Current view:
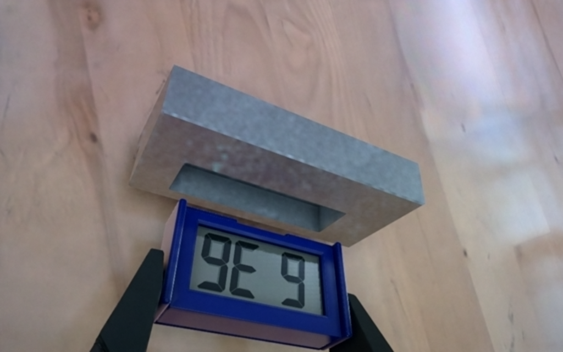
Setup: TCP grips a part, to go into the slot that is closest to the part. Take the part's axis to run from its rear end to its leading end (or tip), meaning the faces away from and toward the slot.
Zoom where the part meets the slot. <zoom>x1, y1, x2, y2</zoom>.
<zoom>90, 0, 440, 350</zoom>
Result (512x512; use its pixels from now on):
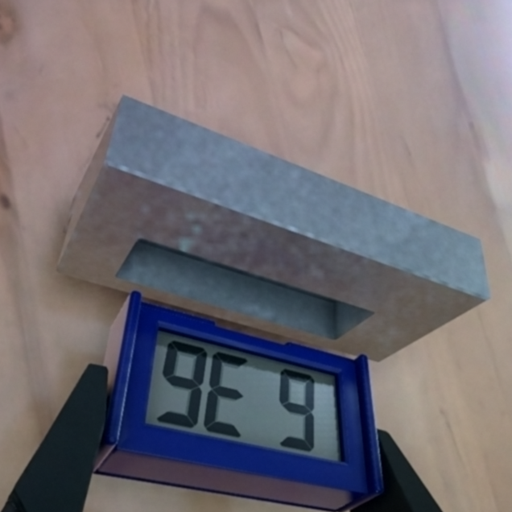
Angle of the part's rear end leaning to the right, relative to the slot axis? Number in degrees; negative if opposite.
2
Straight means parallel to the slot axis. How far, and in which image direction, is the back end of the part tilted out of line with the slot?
2° to the right
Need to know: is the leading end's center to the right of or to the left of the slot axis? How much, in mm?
Left, 0.4 mm
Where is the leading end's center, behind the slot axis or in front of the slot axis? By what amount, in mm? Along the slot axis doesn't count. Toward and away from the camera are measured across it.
Behind, 1.7 mm
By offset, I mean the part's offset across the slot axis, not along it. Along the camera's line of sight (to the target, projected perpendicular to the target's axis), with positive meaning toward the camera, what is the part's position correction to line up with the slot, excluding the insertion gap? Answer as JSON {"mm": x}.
{"mm": 1.7}
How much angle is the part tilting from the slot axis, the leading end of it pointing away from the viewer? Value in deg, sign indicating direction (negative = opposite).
6
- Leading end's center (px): [244, 340]
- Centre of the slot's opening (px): [249, 295]
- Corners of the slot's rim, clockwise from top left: [138, 237], [376, 312], [335, 340], [114, 277]
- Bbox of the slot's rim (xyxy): [114, 237, 376, 340]
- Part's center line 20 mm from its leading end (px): [242, 418]
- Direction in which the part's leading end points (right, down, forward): [-0.01, -0.77, 0.64]
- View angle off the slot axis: 60°
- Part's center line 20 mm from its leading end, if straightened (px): [238, 421]
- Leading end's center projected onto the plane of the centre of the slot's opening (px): [247, 298]
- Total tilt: 7°
